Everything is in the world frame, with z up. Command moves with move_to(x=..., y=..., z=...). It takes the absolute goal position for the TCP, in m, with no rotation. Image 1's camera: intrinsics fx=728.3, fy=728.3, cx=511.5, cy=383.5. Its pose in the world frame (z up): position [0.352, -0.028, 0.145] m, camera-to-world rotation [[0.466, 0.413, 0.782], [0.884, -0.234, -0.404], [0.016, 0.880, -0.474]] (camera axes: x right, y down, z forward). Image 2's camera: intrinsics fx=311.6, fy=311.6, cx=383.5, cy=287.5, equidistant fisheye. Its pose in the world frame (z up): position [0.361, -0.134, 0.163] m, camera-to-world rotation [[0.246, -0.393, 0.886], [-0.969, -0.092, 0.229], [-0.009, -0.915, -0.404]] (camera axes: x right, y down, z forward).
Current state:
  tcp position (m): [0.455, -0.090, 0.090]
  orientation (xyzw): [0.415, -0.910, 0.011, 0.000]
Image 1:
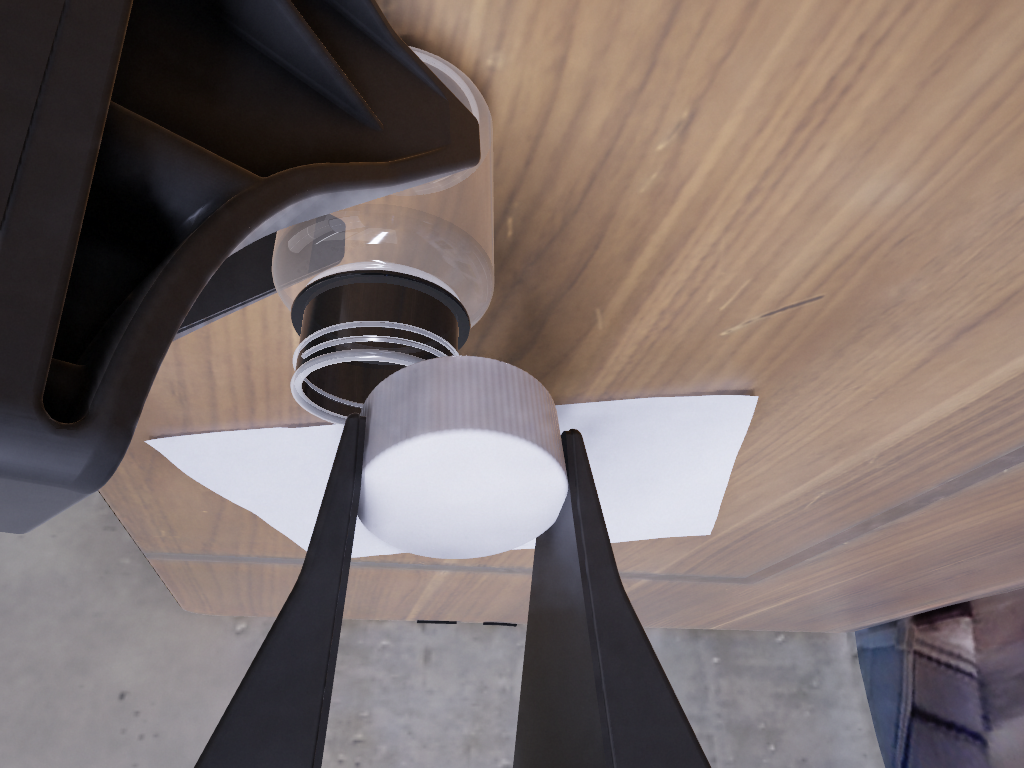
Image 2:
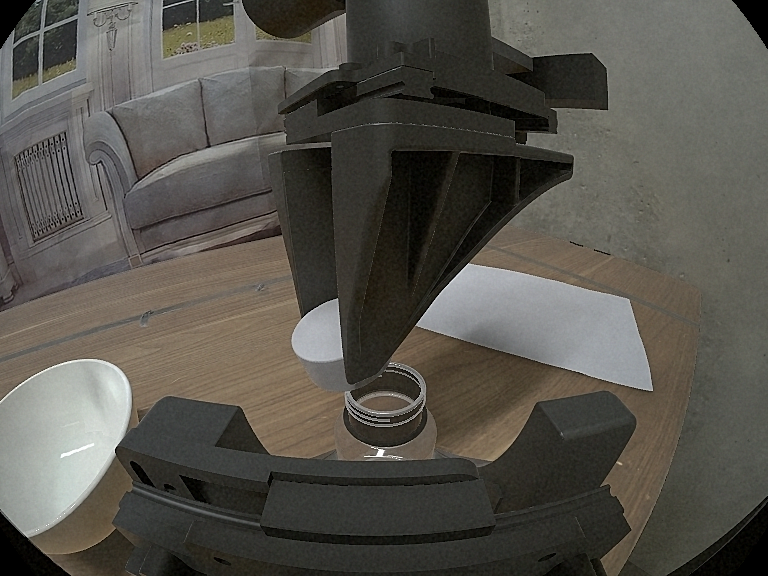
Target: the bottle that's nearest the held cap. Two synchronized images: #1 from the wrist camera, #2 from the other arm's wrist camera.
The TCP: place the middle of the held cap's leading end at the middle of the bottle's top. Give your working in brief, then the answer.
Now at [0.455, -0.090, 0.090]
Move by [-0.004, -0.016, -0.007]
x: 0.455 - 0.004 = 0.451
y: -0.090 - 0.016 = -0.106
z: 0.090 - 0.007 = 0.083
Answer: move_to(x=0.451, y=-0.106, z=0.083)
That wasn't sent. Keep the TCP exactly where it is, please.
move_to(x=0.455, y=-0.090, z=0.090)
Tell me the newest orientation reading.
[0.415, -0.910, 0.011, 0.000]
